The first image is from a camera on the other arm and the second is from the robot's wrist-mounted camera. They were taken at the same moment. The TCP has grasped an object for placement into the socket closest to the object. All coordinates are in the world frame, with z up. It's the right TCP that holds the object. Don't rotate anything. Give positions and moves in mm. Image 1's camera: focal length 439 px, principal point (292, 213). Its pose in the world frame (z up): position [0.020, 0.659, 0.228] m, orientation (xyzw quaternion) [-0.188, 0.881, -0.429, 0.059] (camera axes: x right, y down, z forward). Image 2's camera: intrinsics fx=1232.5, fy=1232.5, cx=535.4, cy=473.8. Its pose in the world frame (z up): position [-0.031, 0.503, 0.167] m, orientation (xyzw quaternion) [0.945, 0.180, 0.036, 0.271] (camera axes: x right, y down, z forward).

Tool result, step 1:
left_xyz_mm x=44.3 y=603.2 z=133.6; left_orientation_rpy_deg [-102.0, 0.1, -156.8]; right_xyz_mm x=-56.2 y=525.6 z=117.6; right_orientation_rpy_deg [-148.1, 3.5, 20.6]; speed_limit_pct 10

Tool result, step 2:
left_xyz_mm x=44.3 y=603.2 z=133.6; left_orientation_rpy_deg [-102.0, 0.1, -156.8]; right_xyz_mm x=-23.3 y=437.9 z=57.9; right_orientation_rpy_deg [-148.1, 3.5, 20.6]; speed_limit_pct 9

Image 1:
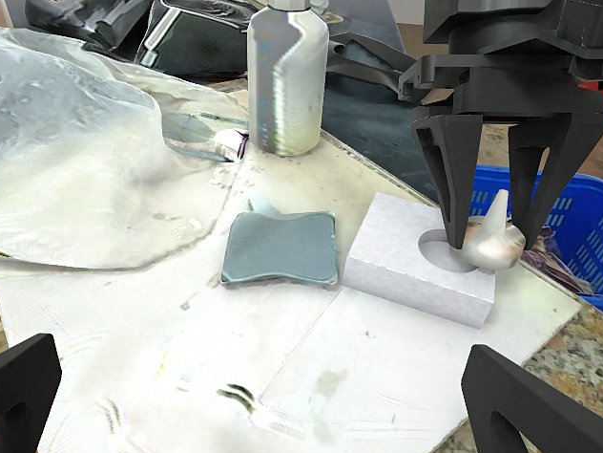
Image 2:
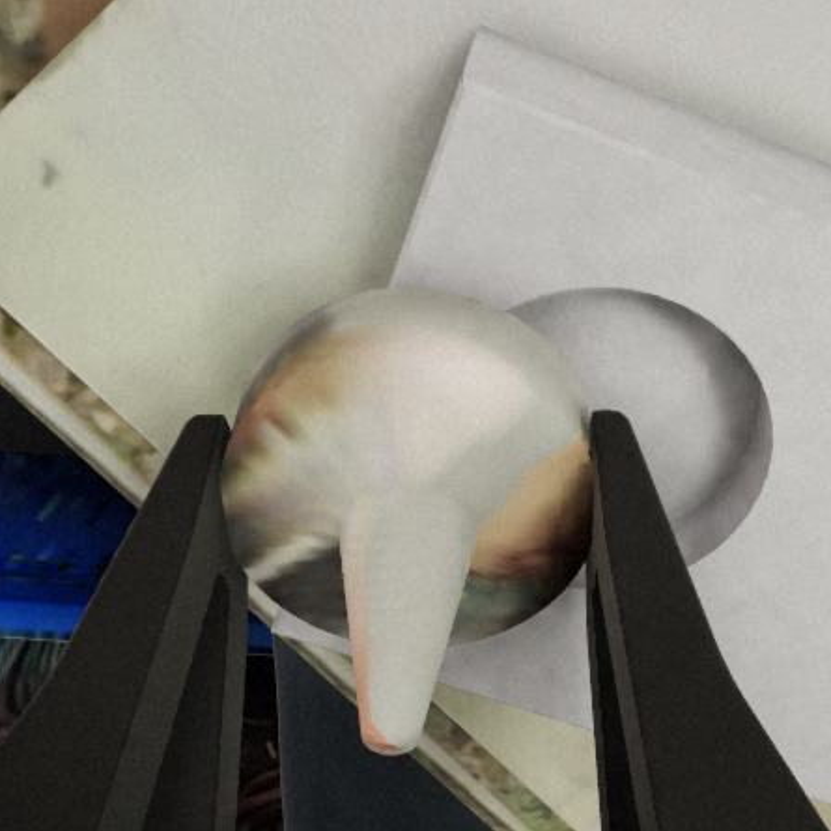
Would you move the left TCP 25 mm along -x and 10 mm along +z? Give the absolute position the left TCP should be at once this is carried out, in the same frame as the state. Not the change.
x=19.3 y=603.2 z=143.6

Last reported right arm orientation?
[-148.1, 3.5, 20.6]
